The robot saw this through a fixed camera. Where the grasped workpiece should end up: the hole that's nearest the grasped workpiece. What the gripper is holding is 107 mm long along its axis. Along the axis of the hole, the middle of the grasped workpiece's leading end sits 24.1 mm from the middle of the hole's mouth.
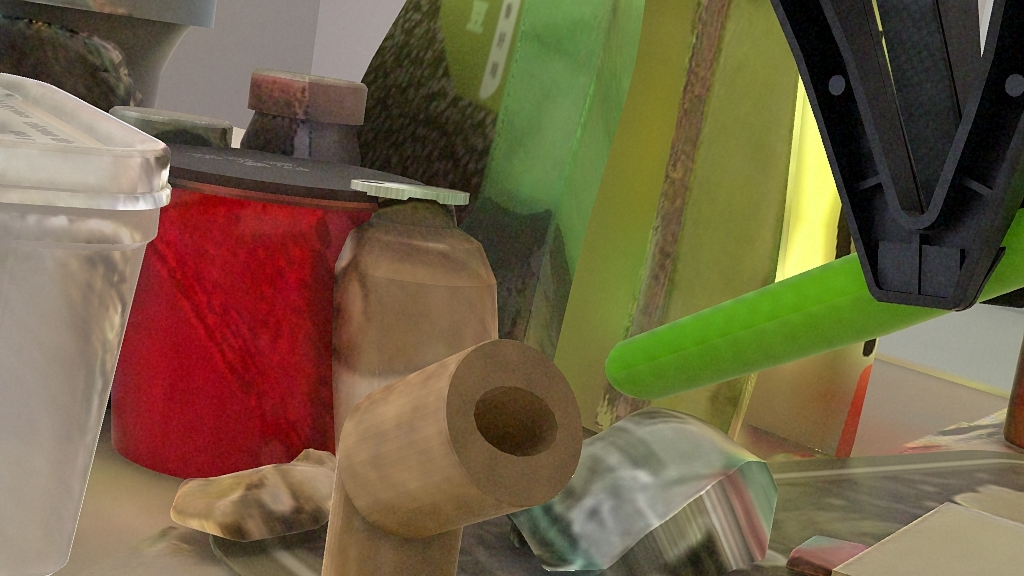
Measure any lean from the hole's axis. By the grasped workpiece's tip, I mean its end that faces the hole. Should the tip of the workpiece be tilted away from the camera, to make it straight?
Yes

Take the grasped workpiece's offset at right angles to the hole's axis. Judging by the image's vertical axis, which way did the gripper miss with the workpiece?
Up

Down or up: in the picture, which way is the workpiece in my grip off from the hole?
up

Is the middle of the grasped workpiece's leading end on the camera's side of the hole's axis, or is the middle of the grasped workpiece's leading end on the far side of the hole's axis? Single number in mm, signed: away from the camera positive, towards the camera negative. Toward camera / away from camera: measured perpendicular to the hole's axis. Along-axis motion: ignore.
+7.0

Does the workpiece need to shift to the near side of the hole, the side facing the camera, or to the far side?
near

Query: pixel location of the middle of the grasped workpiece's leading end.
[629, 374]

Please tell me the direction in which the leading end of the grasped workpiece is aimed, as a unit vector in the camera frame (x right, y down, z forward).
[-0.66, 0.28, 0.70]

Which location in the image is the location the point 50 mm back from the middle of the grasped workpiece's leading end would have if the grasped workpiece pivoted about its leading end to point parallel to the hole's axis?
[858, 290]

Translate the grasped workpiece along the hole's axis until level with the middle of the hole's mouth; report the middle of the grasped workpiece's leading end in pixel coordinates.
[543, 405]

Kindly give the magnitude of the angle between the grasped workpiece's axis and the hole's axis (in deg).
6 deg
